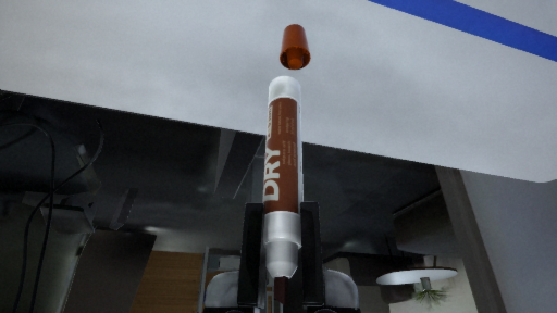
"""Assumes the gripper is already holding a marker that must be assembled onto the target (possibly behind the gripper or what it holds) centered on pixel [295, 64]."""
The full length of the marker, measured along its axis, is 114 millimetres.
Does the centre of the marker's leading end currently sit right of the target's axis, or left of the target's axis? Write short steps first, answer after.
Leading end at (284, 87), target at (295, 64)
Gap along the axis ≈ 20.3 mm
Pushed straight on, it lands at (284, 61)
Its miss has a component of 10.9 px left
Scale that way ≈ 1.66 px/mm
Offset = 10.9 / 1.66 = 6.6 mm
Answer: left

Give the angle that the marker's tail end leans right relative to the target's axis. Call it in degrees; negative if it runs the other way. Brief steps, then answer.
Leading end at (284, 87)
50 mm back along its center line: (283, 159)
If it were straight, that would be at (285, 165)
The difference has a component of 2.0 px left
At about 2.08 px/mm, that's 2.0 / 2.08 = 1.0 mm
Its tail end leans asin(1.0 / 50) = 1° that way, so its leading end points right
Answer: -1

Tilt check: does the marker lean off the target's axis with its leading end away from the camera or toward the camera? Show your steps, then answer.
Leading end at (284, 87)
50 mm back along its center line: (283, 159)
If it were straight, that would be at (285, 165)
The difference has a component of 5.7 px toward the camera
At about 1.0 px/mm, that's 5.7 / 1.0 = 5.7 mm
Its tail end leans asin(5.7 / 50) = 7° that way, so its leading end points away from the camera
Answer: away

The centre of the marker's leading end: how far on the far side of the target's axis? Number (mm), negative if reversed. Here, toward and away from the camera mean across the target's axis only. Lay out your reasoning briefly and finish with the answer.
Leading end at (284, 87), target at (295, 64)
Gap along the axis ≈ 20.3 mm
Pushed straight on, it lands at (284, 61)
Its miss has a component of 3.3 px toward the camera
Scale that way ≈ 1.25 px/mm
Offset = 3.3 / 1.25 = 2.6 mm
Answer: -2.6

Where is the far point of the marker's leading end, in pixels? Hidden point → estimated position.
(285, 99)

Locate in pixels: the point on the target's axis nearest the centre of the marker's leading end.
(296, 90)

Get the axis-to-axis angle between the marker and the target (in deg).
7 degrees
